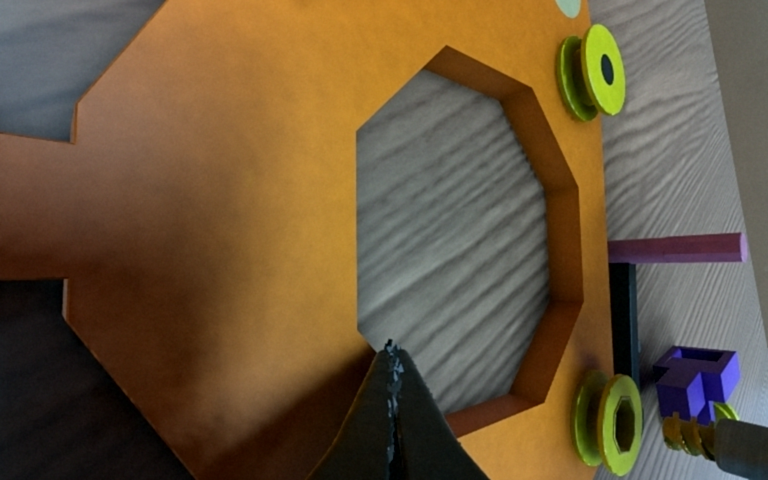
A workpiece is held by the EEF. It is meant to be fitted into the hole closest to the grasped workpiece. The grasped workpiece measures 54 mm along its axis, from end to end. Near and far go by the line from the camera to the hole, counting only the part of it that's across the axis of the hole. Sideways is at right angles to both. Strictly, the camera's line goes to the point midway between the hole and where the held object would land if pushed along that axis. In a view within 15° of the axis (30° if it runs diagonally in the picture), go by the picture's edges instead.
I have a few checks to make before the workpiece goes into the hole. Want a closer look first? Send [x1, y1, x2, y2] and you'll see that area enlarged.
[508, 220, 768, 480]
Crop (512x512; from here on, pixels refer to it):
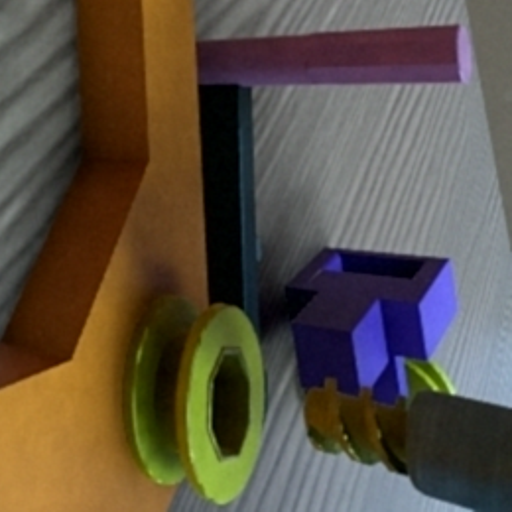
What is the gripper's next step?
Shift the workpiece 2.1 mm down in the image and 2.5 mm towards the camera. Then push it straight in.
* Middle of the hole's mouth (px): (231,402)
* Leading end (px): (311,410)
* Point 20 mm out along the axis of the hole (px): (365,437)
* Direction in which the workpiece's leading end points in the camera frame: [-0.63, 0.04, 0.77]
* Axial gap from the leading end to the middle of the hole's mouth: 11.6 mm
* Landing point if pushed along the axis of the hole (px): (238,392)
